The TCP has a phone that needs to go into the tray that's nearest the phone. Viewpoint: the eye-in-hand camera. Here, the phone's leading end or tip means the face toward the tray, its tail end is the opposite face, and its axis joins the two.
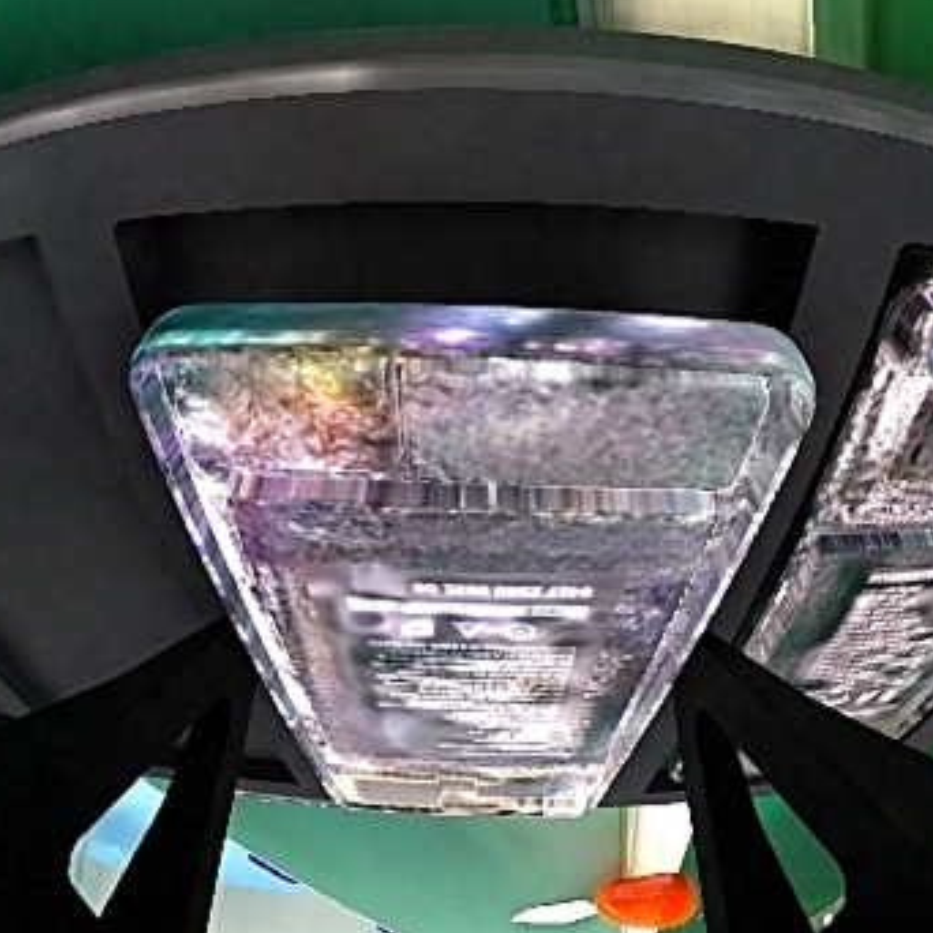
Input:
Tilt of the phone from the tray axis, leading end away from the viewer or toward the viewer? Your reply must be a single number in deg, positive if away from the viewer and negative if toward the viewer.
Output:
-3

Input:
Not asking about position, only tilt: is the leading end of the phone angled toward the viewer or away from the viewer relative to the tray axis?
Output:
toward

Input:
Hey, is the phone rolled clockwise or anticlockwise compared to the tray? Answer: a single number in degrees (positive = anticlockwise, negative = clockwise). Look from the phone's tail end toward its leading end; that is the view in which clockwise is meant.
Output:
-1

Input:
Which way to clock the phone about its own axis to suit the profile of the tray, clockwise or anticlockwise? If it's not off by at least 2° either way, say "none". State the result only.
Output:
none

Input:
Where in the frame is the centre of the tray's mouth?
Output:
[465, 644]

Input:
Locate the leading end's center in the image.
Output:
[465, 674]

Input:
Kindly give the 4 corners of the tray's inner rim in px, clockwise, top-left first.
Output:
[112, 218], [814, 220], [607, 792], [333, 788]

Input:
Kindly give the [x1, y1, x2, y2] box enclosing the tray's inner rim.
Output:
[112, 218, 814, 792]

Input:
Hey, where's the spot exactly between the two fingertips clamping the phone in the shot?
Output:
[465, 652]

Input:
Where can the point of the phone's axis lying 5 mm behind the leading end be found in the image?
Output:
[464, 697]

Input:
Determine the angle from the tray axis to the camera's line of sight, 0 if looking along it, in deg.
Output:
58°

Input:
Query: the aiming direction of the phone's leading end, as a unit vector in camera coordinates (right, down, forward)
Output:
[0.01, -0.72, 0.69]

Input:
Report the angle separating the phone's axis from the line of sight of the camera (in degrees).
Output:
64°

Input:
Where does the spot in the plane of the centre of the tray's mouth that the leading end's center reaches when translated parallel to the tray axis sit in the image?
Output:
[466, 645]
